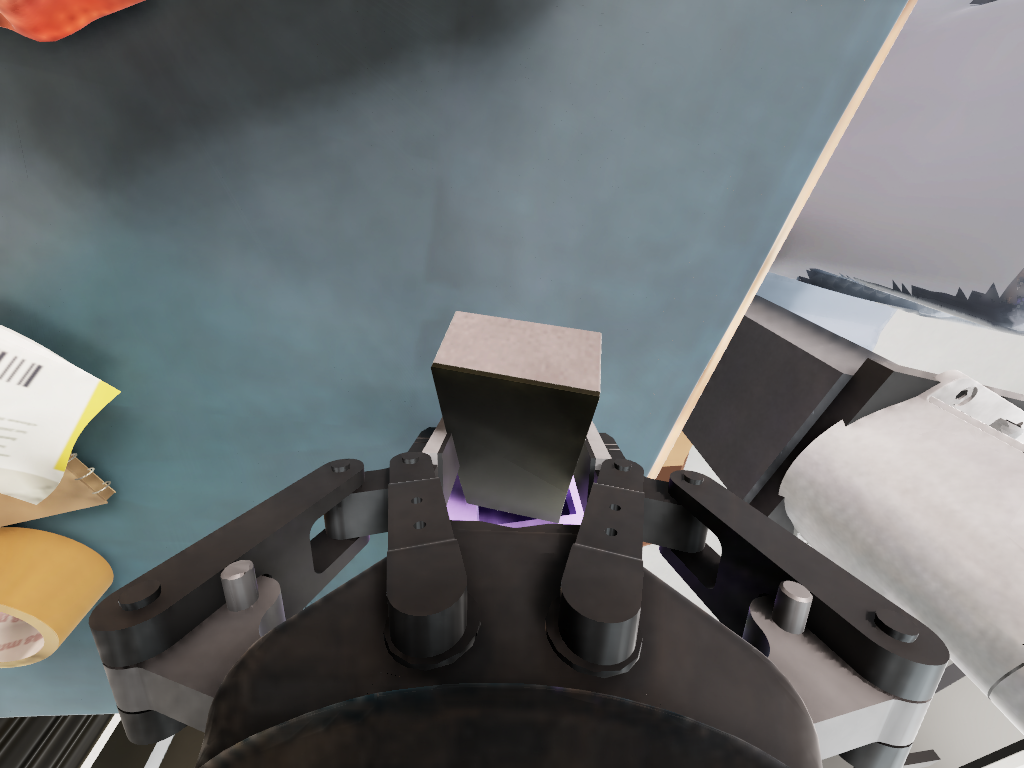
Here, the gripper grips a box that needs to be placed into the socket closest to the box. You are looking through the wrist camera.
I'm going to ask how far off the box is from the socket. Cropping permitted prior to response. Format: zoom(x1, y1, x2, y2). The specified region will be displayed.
zoom(400, 240, 710, 550)
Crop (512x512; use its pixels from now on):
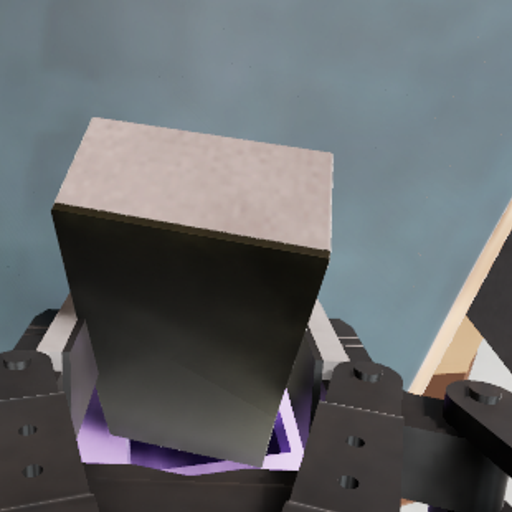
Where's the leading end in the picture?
(193, 413)
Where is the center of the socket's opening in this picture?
(204, 420)
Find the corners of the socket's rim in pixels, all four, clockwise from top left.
(122, 390), (272, 370), (291, 452), (128, 474)
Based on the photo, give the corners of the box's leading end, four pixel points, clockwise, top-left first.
(131, 363), (273, 392), (262, 468), (110, 435)
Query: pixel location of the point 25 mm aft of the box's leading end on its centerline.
(194, 380)
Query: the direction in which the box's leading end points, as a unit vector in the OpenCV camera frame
[0.00, 0.60, 0.80]
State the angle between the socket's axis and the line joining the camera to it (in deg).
20
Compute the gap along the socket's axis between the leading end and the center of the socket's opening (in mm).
1.4
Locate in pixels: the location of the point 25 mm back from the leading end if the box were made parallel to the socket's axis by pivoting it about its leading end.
(192, 380)
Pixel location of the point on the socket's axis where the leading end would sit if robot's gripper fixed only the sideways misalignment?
(204, 418)
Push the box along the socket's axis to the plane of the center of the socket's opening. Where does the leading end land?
(193, 414)
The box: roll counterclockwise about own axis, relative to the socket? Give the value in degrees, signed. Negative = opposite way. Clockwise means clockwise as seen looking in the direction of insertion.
-20
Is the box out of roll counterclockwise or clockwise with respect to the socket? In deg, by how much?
20 degrees clockwise
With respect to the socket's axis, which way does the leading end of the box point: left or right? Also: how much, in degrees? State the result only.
1 degree left
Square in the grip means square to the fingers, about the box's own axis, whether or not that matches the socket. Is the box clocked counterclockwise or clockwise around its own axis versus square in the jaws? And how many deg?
10 degrees clockwise
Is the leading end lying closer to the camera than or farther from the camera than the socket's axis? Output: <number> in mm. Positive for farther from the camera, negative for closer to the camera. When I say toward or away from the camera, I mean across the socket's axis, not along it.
+1.7
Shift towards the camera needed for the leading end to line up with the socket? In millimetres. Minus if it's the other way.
+1.7
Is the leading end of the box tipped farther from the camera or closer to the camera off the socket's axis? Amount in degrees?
0 degrees
